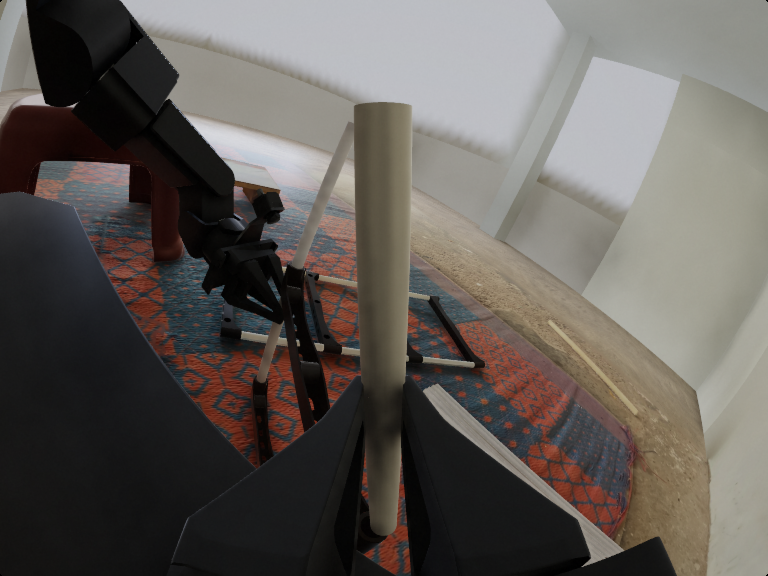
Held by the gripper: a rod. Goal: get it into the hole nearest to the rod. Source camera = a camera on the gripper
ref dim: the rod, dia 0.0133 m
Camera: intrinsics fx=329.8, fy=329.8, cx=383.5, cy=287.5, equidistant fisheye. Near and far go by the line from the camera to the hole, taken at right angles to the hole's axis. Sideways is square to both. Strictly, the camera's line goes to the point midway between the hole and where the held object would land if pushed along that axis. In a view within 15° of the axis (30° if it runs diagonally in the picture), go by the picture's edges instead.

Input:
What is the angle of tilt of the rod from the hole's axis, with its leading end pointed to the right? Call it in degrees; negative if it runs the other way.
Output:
18

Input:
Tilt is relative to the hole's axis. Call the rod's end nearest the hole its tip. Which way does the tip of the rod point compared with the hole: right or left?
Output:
Right

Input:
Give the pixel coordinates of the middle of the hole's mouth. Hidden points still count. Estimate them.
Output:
(372, 526)

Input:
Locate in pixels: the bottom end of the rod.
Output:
(383, 524)

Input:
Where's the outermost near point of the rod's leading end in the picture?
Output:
(375, 533)

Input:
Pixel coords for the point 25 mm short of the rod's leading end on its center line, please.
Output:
(383, 502)

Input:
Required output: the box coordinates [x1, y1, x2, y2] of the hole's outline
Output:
[360, 516, 384, 538]

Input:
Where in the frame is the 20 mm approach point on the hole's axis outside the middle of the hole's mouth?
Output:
(388, 512)

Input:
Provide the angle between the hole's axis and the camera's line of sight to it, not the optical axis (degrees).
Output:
32

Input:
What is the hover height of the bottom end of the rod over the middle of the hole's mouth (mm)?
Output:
6.4

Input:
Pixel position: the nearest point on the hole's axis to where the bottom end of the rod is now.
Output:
(377, 522)

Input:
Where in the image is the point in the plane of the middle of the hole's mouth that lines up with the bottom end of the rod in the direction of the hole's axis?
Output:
(378, 529)
